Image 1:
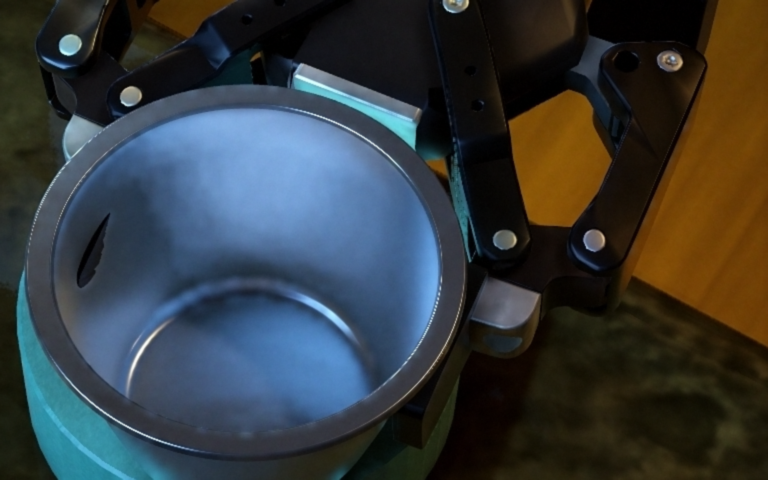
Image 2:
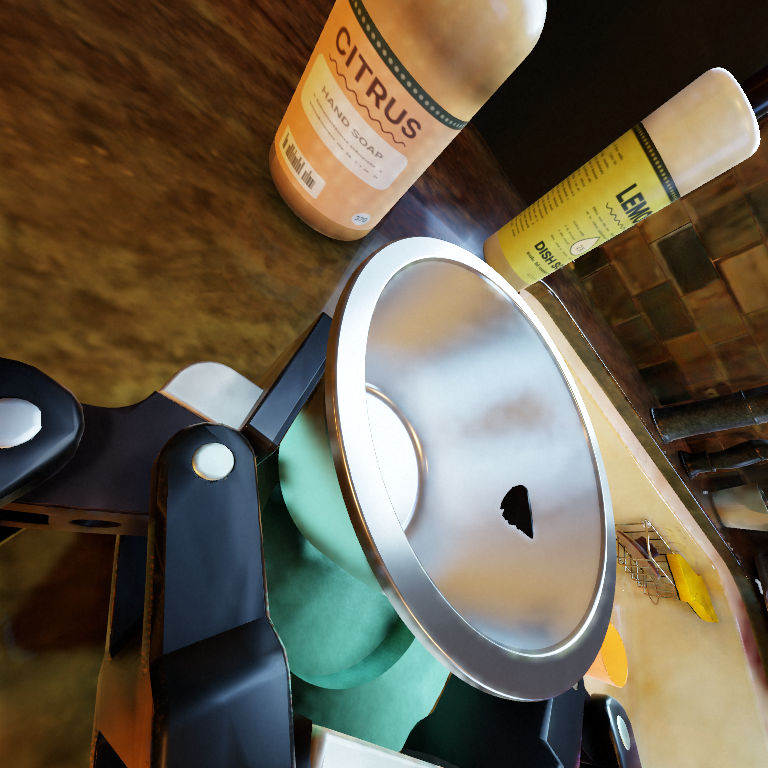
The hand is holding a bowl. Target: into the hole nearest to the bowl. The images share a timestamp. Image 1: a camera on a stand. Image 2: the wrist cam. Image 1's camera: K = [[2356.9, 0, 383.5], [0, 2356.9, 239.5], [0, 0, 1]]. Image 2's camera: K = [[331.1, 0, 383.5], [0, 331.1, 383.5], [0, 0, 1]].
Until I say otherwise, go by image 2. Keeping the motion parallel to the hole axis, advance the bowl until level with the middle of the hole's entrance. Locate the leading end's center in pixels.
(360,464)
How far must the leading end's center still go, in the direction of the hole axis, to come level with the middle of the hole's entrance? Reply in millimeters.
0.4 mm
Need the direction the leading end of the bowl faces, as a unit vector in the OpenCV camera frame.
[-0.63, 0.33, 0.70]
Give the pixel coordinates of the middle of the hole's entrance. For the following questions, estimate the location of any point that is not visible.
(361,546)
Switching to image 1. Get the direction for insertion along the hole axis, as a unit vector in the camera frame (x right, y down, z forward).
[-0.05, 0.55, 0.84]
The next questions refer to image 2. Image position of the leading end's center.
(361,463)
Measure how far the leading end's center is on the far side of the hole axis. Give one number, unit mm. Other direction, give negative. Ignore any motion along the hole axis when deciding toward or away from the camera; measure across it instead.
2.7
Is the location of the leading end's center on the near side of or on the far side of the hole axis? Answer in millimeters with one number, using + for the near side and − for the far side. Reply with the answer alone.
-2.7
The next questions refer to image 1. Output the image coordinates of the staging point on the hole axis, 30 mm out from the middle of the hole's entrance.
(243,233)
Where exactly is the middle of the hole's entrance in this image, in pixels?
(243,304)
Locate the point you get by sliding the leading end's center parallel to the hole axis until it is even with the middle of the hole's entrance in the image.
(247,398)
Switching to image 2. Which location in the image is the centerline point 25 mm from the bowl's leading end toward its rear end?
(411,449)
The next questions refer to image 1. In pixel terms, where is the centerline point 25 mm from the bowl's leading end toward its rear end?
(247,341)
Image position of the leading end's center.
(247,398)
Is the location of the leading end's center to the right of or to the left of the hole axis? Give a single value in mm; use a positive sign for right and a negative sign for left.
1.1
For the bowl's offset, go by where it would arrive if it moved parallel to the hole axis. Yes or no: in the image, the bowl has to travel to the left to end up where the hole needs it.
Yes
